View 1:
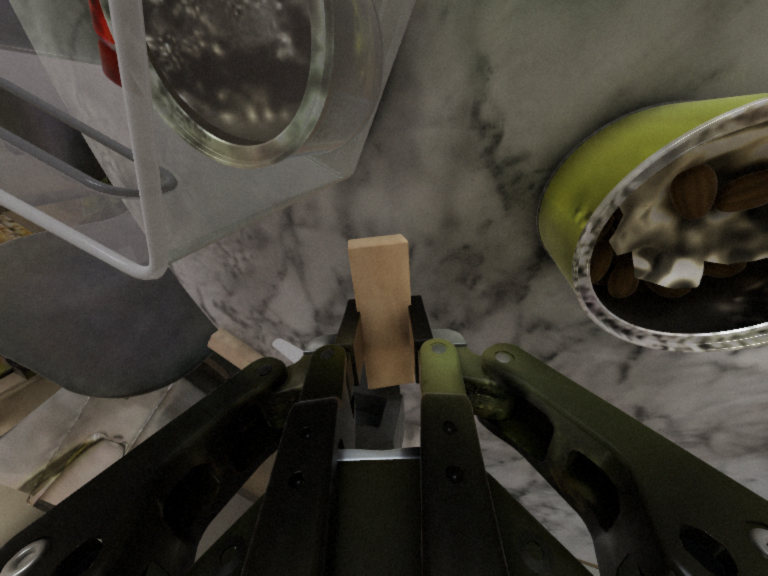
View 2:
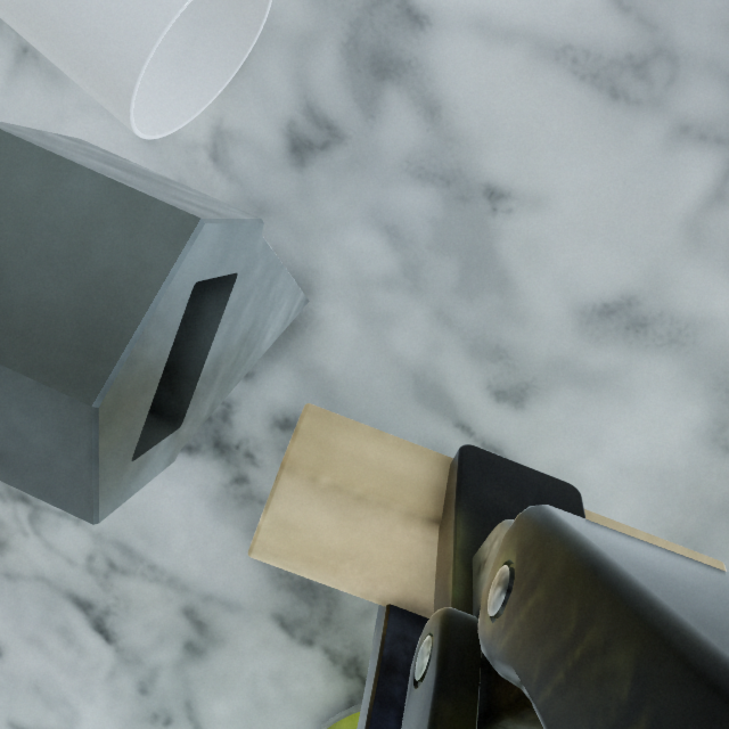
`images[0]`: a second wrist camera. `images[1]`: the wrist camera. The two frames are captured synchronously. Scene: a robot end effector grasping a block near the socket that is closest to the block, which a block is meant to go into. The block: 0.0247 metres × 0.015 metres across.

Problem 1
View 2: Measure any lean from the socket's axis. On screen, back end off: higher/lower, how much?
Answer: Higher, 4°

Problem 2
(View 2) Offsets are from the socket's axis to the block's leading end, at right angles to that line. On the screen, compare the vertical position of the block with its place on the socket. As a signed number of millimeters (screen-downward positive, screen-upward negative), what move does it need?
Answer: -11 mm

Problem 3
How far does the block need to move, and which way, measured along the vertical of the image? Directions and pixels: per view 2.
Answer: 11 mm toward the top

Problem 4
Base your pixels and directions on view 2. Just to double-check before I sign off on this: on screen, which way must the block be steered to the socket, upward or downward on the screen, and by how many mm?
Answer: Upward, 11 mm

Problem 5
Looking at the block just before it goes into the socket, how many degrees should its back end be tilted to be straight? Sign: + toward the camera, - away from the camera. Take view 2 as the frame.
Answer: +5°

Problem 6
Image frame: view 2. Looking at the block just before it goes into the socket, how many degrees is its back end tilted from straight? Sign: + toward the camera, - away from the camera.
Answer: -5°

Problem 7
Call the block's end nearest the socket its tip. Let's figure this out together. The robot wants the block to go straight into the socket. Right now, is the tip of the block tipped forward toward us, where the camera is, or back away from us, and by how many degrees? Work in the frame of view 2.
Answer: Forward toward us, 5 degrees.

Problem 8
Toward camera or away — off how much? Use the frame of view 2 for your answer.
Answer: 16 mm away from the camera.

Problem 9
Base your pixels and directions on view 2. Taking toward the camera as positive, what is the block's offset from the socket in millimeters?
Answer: -16 mm
